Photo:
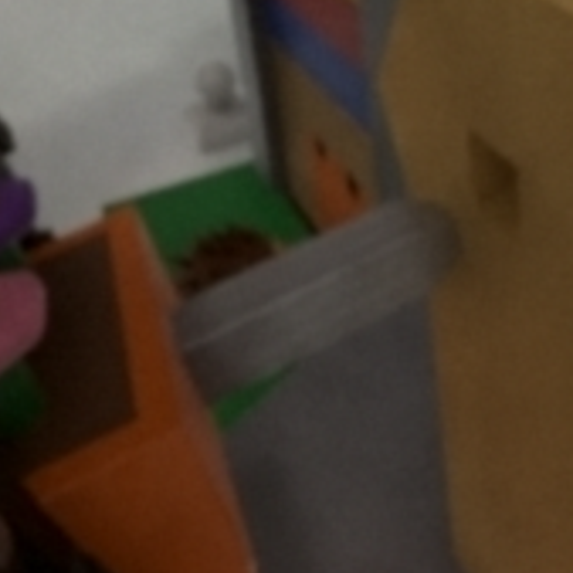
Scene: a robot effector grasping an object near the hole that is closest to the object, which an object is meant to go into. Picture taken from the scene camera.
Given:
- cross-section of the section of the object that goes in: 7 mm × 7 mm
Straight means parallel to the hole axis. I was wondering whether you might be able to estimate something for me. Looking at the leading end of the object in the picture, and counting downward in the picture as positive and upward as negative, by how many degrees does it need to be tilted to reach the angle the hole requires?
+6°
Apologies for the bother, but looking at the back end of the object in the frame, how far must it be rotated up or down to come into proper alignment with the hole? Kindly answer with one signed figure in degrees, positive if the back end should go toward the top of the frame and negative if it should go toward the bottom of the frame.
+6°
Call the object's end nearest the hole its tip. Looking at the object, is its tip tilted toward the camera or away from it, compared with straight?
toward
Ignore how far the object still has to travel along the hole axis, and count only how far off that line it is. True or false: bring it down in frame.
False
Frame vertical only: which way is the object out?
Toward the bottom
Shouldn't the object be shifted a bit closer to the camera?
Yes
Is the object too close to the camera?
No.
